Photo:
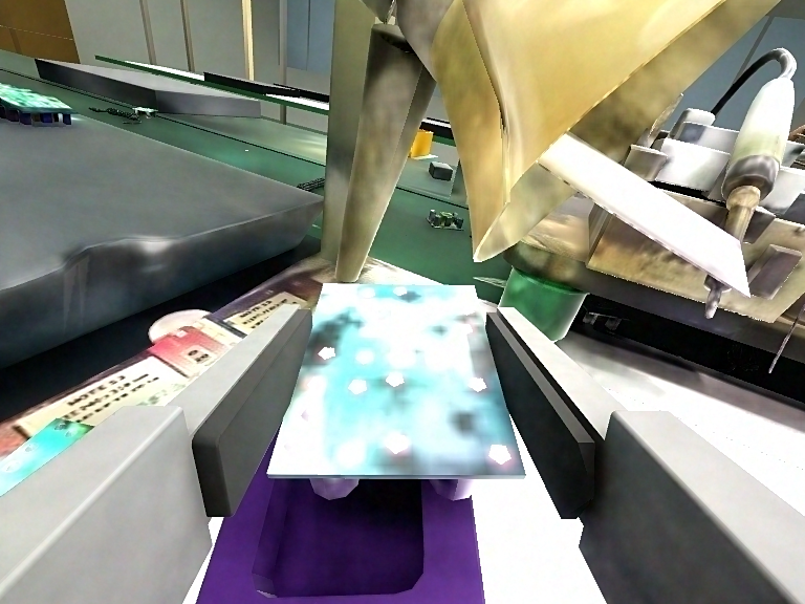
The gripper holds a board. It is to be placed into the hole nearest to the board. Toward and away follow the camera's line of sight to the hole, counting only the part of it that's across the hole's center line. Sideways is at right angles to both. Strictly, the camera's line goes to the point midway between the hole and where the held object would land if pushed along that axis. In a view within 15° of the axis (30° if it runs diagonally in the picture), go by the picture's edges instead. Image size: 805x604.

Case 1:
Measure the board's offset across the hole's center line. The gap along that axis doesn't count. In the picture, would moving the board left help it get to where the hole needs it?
Yes

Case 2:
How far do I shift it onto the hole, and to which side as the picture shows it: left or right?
17.2 mm to the left

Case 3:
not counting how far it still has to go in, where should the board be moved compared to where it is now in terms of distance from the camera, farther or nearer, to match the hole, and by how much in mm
nearer, 5.0 mm

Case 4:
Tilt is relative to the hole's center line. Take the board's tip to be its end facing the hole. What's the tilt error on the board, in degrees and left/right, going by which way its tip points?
10° left
